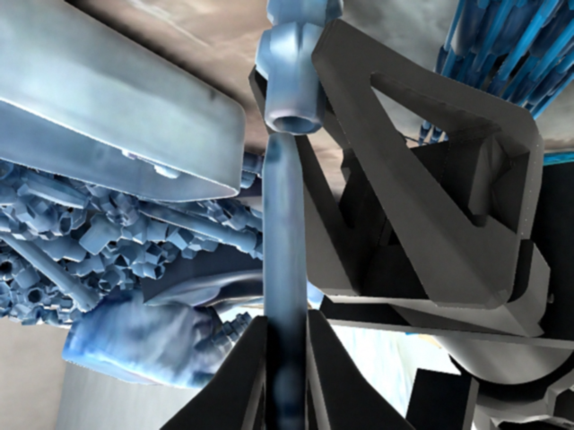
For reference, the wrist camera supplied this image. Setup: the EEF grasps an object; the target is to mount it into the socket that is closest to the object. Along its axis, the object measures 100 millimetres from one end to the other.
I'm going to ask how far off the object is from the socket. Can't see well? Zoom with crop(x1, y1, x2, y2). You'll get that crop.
crop(160, 80, 370, 290)
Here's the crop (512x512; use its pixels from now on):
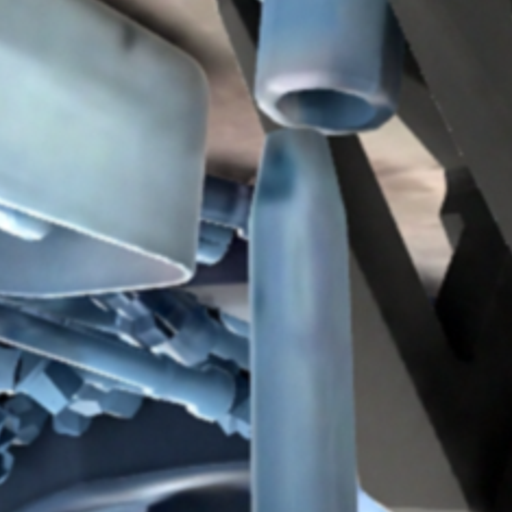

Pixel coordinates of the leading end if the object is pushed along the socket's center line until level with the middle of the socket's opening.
(297, 120)

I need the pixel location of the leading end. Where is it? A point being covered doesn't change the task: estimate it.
(295, 139)

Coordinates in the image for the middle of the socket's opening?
(325, 108)

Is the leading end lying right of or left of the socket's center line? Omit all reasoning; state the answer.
Left

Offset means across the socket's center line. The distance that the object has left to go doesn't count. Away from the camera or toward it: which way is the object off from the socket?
away

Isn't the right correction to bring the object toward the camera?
Yes

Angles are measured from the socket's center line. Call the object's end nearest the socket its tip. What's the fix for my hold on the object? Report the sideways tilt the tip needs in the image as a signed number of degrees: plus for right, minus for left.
6°

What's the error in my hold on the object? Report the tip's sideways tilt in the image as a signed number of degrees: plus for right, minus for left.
-6°

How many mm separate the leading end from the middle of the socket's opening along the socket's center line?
2.2 mm

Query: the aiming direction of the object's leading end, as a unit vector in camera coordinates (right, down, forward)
[-0.03, -0.98, 0.21]
